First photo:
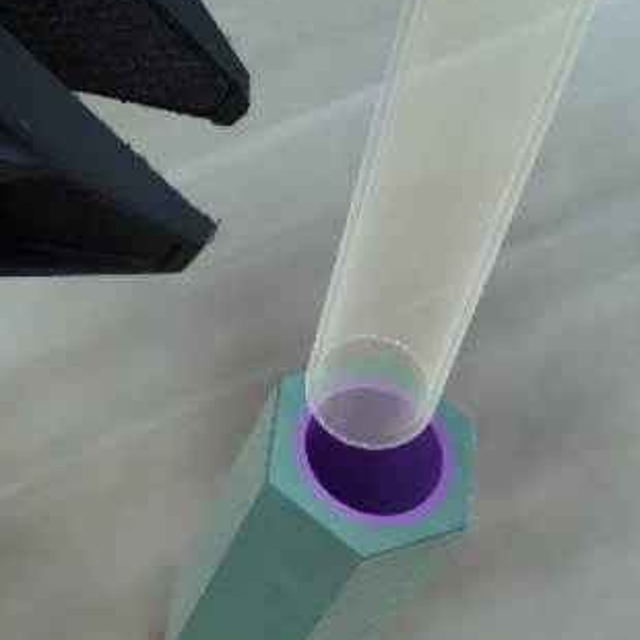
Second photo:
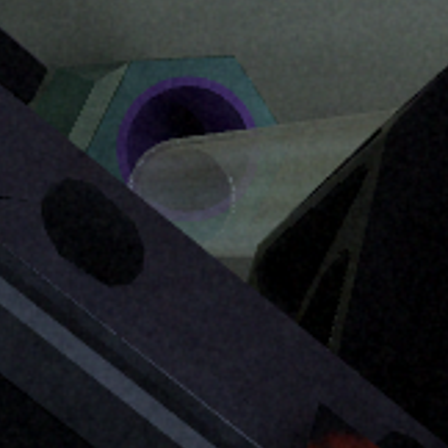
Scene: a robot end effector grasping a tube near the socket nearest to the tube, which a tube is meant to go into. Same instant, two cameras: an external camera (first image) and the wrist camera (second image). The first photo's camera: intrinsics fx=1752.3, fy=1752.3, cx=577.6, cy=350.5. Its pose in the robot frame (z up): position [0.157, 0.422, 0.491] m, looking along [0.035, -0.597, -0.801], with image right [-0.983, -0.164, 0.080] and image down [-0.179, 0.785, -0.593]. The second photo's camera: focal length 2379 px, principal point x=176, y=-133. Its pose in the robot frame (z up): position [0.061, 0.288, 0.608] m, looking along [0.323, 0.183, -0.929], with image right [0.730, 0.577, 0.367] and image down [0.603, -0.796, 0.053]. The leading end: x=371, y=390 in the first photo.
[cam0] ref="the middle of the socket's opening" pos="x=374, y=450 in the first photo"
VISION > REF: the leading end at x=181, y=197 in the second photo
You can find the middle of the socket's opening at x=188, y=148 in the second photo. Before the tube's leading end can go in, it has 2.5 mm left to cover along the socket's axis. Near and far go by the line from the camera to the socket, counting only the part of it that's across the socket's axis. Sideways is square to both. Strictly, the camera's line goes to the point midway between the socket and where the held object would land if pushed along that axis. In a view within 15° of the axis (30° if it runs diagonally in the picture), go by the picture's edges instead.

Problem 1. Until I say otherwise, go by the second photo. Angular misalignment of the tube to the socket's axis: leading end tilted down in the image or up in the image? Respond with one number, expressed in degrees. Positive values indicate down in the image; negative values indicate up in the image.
1
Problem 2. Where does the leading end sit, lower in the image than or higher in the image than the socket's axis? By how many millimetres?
6.3 mm lower
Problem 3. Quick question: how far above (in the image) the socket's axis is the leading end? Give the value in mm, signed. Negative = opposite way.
-6.3
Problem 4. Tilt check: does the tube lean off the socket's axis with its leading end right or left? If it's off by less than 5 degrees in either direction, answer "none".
left
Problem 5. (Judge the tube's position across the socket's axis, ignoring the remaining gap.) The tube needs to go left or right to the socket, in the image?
Right
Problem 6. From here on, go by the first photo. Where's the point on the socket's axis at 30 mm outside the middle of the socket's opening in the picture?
x=464, y=312
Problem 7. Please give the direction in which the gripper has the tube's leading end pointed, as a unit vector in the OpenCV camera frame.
[-0.25, 0.46, 0.85]
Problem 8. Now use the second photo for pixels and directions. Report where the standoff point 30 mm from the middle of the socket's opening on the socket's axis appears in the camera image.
x=219, y=142
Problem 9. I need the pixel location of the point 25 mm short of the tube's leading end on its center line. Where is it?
x=242, y=193
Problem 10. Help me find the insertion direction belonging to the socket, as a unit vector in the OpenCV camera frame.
[-0.12, 0.14, 0.98]
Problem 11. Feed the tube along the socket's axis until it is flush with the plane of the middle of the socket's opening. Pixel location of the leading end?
x=179, y=197
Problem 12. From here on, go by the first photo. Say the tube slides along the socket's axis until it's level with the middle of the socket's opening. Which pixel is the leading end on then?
x=364, y=401
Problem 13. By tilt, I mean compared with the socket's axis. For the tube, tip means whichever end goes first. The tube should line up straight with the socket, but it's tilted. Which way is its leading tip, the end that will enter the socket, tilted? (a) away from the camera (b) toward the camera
a
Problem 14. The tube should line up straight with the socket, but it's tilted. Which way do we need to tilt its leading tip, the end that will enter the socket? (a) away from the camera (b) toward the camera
b
